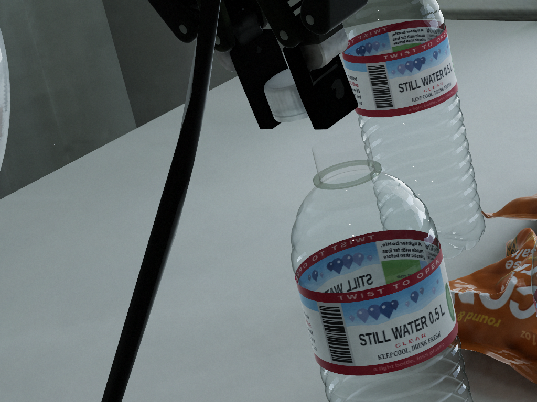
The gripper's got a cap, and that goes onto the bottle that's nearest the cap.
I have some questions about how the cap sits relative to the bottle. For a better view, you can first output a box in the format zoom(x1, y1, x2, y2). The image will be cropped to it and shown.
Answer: zoom(240, 60, 420, 240)
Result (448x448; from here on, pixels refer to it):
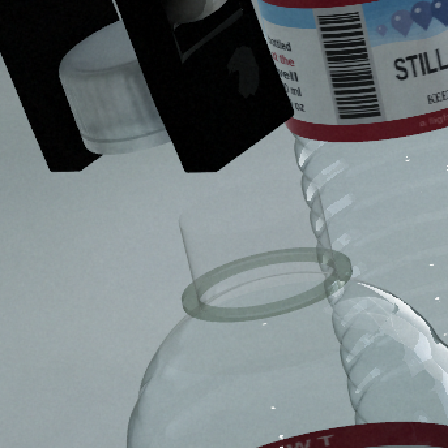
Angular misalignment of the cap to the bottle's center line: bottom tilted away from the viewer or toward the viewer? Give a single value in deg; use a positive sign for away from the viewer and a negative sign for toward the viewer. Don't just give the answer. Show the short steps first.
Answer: If it were straight, the cap would be seen about 73° from end-on
It's seen about 71° from end-on
Its rear end leans 73 - 71 = 2° toward the viewer, so its bottom points away from the viewer
So: 2
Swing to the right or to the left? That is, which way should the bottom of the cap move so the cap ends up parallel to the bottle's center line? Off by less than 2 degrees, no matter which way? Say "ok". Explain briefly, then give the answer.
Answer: Bottom at (163, 114)
10 mm back along its center line: (142, 61)
If it were straight, that would be at (149, 59)
The difference has a component of 7.5 px to the left
At about 6.02 px/mm, that's 7.5 / 6.02 = 1.2 mm
Its rear end leans asin(1.2 / 10) = 7° that way, so its bottom points to the right
So: Left
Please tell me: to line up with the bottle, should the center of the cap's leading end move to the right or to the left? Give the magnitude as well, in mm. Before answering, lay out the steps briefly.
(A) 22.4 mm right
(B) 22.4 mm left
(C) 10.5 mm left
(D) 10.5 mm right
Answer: Bottom at (163, 114), bottle at (265, 279)
Gap along the axis ≈ 34.3 mm
Pushed straight on, it lands at (207, 302)
Its miss has a component of 61.7 px to the left
Scale that way ≈ 5.89 px/mm
Offset = 61.7 / 5.89 = 10.5 mm
So: D
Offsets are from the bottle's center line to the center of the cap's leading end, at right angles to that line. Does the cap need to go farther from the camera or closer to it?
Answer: Farther from the camera, by 4.8 mm.
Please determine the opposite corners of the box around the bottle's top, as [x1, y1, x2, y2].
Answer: [181, 245, 350, 314]
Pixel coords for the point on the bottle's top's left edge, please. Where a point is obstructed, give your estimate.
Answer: (180, 299)
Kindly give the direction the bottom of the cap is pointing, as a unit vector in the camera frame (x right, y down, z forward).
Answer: [0.35, 0.87, 0.36]
